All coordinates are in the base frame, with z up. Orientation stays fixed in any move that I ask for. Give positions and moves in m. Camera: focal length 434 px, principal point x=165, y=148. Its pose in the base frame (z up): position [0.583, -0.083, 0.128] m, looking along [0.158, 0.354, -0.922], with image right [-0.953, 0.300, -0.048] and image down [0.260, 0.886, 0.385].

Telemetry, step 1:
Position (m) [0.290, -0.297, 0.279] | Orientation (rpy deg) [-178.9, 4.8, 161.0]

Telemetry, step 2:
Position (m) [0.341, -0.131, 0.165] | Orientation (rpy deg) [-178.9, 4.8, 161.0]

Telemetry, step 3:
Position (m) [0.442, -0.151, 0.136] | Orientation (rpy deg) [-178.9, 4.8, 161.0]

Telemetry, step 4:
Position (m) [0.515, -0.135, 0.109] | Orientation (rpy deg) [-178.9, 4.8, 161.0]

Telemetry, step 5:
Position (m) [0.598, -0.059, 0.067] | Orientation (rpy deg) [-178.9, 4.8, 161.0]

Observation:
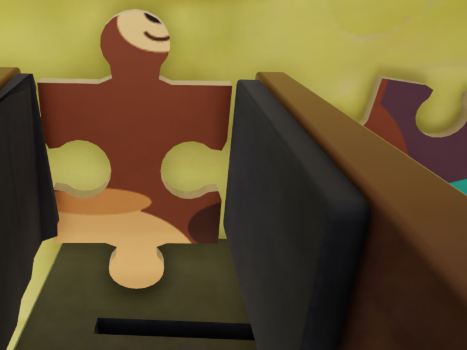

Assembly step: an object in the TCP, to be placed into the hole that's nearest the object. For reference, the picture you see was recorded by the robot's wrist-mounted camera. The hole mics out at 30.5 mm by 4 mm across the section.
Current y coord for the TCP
-0.059 m

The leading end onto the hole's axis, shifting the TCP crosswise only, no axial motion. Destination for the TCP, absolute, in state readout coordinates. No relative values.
[0.591, -0.057, 0.071]

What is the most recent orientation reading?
[-178.9, 4.8, 161.0]

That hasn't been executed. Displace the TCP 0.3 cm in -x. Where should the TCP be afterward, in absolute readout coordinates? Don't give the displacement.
[0.595, -0.059, 0.067]

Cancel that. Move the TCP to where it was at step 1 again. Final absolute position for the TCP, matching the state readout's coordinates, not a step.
[0.290, -0.297, 0.279]
